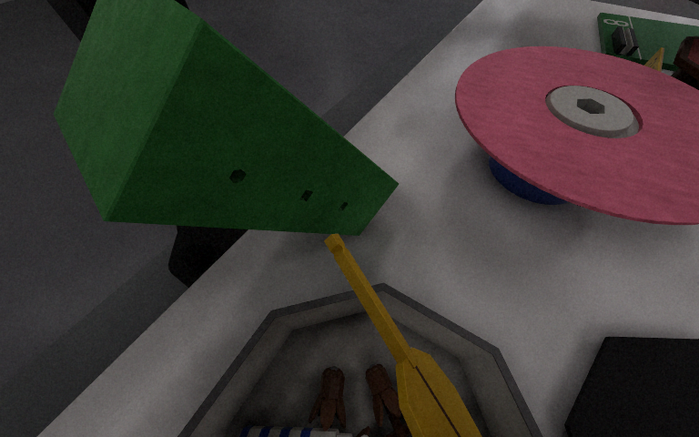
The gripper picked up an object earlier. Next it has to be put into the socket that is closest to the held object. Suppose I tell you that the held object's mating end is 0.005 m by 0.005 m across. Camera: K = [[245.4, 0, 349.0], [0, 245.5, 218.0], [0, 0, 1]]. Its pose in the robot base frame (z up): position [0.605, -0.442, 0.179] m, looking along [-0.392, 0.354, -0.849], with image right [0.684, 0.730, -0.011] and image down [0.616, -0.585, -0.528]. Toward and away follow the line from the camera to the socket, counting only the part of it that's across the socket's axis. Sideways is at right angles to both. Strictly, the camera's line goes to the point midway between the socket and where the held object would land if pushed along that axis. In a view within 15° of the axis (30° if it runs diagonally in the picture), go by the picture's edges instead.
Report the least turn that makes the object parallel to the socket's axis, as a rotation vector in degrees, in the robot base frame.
[0, -9, 11]

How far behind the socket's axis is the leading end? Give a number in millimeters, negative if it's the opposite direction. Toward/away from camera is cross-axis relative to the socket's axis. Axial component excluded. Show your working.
Leading end at (331, 237), socket at (306, 195)
Gap along the axis ≈ 25.3 mm
Pushed straight in, it lands at (293, 200)
Its miss has a component of 5.5 px toward the viewer
Scale that way ≈ 1.27 px/mm
Offset = 5.5 / 1.27 = 4.3 mm
So: -4.3

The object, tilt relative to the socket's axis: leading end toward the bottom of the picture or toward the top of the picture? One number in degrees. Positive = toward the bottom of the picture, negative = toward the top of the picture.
-13

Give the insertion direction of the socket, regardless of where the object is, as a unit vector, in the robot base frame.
[-1.00, 0.00, 0.00]

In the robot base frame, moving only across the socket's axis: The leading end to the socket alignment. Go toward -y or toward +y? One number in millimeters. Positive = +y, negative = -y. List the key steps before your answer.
Move toward the bottom of the picture ≈ -5.5 mm, along [0.00, -0.95, -0.30]
Move away from the viewer ≈ 4.3 mm, along [0.00, 0.30, -0.95]
y: -5.5 × -0.95 + 4.3 × 0.3 = 6.5 mm
So: 6.5

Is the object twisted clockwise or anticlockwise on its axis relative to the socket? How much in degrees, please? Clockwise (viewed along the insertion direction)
Can't tell exactly from this view: probably between 21 degrees clockwise and 17 degrees anticlockwise. I'd look again from closer, or from another side.

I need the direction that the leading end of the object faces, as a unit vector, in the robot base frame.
[-0.97, 0.19, 0.15]

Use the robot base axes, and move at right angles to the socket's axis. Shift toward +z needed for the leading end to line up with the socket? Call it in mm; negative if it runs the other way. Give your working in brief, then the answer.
Move toward the bottom of the picture ≈ -5.5 mm, along [0.00, -0.95, -0.30]
Move away from the viewer ≈ 4.3 mm, along [0.00, 0.30, -0.95]
z: -5.5 × -0.3 + 4.3 × -0.95 = -2.4 mm
So: -2.4

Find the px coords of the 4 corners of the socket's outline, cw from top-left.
(306, 189), (313, 191), (306, 201), (299, 199)

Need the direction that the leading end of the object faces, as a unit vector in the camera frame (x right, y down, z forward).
[-0.52, -0.79, 0.32]

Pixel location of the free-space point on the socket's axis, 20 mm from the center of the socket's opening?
(334, 222)

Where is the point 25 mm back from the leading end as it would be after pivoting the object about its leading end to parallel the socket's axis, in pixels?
(375, 281)
